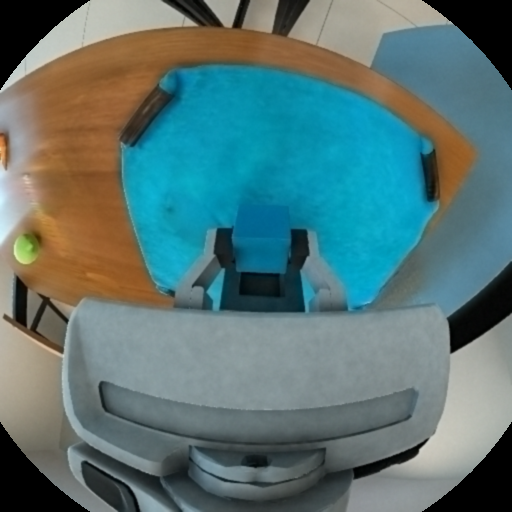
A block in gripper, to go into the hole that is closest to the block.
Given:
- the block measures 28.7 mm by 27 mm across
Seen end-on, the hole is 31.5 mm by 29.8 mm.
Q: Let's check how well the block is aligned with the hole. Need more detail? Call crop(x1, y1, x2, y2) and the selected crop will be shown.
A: crop(170, 200, 310, 340)
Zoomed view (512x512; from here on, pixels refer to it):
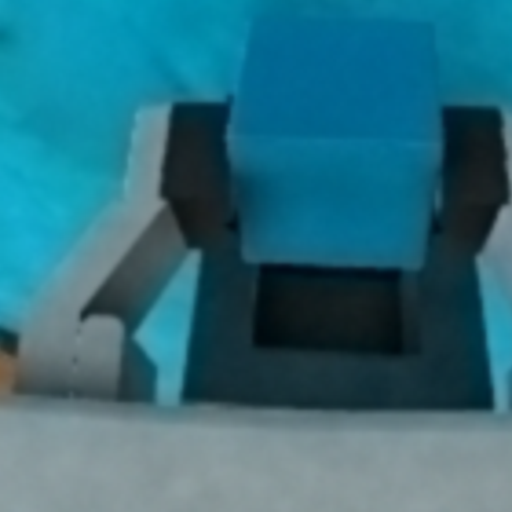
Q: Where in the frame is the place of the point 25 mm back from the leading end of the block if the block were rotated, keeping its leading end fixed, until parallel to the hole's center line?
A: [352, 85]
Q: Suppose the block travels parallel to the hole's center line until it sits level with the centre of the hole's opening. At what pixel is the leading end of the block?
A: [324, 283]
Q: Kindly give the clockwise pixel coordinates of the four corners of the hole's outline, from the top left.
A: [259, 221], [413, 232], [422, 356], [248, 346]
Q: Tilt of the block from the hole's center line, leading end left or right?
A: right
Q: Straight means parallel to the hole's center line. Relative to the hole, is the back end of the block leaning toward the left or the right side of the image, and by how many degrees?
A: Toward the left side, 4.4 degrees
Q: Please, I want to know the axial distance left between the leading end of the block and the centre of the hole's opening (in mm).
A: 23.3 mm
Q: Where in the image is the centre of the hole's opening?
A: [336, 285]
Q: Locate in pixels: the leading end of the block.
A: [336, 201]
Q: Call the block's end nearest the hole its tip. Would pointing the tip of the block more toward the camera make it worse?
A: No
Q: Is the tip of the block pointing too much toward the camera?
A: No
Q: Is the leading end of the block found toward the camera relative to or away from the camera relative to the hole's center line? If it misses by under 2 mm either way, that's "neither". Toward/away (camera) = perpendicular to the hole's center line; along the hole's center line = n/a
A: neither
